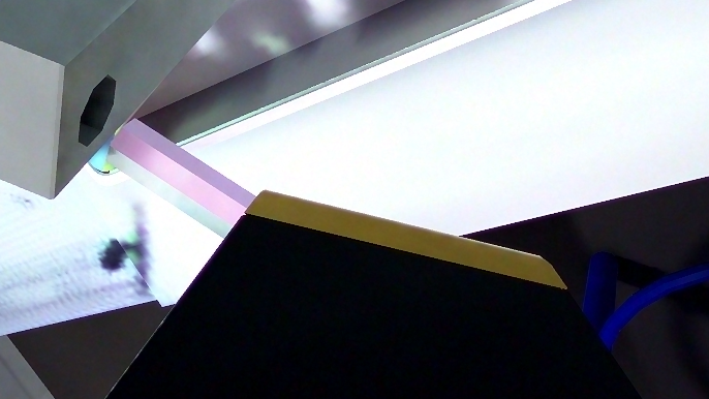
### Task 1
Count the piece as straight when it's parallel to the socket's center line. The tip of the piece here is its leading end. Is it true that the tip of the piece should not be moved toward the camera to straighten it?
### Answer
No

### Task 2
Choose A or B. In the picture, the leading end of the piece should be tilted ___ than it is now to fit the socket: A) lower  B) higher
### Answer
A

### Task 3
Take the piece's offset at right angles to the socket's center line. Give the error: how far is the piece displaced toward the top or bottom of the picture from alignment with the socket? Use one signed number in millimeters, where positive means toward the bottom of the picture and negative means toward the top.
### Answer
+2.7 mm

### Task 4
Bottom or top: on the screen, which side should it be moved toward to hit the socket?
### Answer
top

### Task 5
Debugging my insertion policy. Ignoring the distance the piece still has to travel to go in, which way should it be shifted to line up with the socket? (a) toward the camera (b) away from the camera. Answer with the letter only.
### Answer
a

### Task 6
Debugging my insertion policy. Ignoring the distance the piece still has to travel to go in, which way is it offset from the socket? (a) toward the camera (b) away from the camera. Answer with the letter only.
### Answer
b

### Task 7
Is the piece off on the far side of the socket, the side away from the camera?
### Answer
Yes
